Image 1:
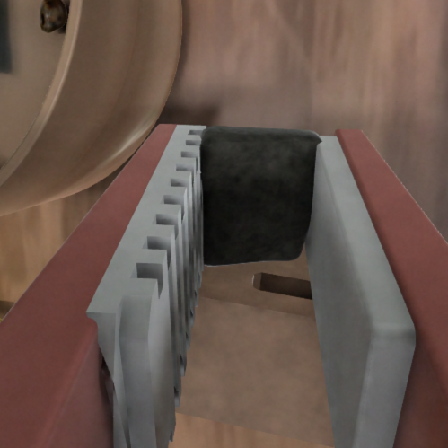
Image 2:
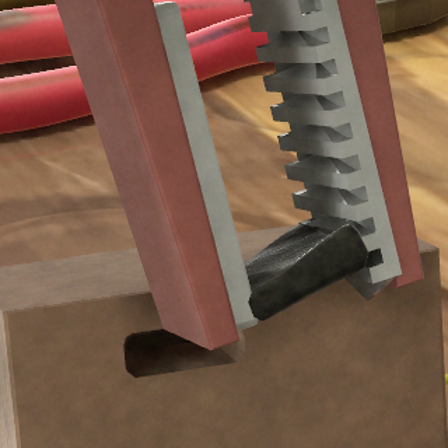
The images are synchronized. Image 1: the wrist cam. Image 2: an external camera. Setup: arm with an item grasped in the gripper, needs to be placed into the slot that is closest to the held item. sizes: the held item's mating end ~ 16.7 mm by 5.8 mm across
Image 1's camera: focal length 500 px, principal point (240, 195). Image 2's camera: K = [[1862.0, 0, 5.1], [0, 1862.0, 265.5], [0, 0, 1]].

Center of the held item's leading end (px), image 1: (249, 259)
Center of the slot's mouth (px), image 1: (299, 287)
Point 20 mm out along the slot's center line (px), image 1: (315, 185)
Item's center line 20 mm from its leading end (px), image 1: (265, 141)
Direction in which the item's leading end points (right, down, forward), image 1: [-0.09, 0.85, 0.53]
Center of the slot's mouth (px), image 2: (184, 348)
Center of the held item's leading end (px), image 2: (259, 269)
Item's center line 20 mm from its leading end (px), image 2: (303, 276)
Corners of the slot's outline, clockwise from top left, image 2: (122, 334), (242, 316), (246, 361), (126, 379)
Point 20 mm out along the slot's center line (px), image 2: (227, 387)
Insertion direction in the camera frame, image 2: [-0.19, -0.21, 0.96]
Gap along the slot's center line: 1.1 cm
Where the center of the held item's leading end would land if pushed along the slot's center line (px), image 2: (235, 252)
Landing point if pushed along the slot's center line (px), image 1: (242, 318)
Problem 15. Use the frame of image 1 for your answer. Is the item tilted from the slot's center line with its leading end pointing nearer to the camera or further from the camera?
Further
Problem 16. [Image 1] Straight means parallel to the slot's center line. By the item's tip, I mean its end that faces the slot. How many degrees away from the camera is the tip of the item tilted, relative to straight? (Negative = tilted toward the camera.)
11°
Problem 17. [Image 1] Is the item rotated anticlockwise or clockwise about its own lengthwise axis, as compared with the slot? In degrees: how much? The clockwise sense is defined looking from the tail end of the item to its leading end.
Anticlockwise, 20 deg
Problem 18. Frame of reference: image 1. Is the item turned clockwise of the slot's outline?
No.
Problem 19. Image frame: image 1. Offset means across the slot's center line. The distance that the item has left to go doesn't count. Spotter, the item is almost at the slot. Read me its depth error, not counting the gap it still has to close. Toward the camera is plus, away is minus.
+12 mm
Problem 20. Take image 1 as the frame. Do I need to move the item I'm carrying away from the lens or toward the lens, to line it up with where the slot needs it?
I need to move it away from the lens.
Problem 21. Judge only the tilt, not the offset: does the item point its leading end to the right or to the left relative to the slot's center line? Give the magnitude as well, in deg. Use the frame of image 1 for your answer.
Left, 1 deg
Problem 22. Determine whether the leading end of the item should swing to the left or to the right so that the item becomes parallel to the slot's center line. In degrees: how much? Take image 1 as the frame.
Right, 1 deg
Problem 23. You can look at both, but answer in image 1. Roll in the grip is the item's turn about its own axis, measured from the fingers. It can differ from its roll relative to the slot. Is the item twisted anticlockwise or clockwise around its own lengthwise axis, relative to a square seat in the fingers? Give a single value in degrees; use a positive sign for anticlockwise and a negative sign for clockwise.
11
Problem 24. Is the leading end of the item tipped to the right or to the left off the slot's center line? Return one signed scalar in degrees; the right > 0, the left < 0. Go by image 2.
3
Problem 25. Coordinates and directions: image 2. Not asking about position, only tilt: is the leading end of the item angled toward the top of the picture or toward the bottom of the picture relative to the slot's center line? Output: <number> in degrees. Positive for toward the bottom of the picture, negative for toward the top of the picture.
10
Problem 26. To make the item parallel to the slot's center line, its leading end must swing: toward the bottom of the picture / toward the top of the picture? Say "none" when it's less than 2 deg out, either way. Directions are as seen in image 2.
Up
